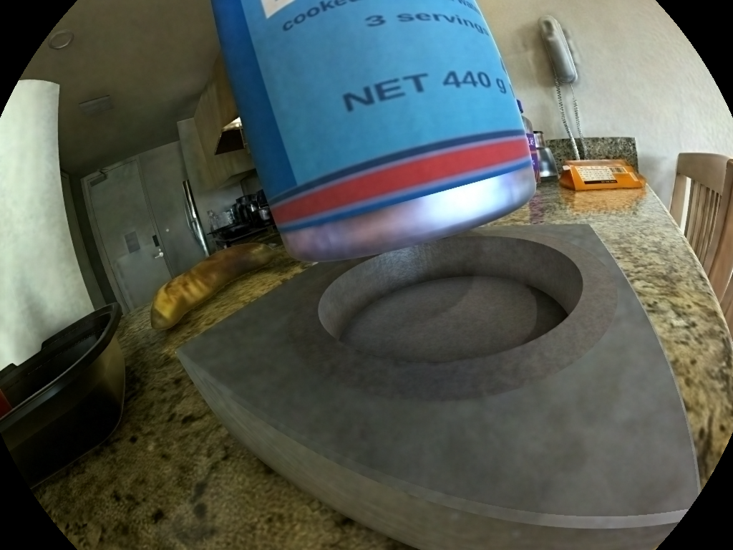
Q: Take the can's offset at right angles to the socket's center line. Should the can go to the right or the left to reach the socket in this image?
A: The right

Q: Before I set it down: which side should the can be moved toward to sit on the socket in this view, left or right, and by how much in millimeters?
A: Right, 7.9 millimeters

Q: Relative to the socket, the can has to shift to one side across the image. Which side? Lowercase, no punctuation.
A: right

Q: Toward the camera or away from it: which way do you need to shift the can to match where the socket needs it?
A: Toward

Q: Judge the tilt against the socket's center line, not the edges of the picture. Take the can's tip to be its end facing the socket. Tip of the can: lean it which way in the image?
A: Left

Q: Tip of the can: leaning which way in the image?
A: Right
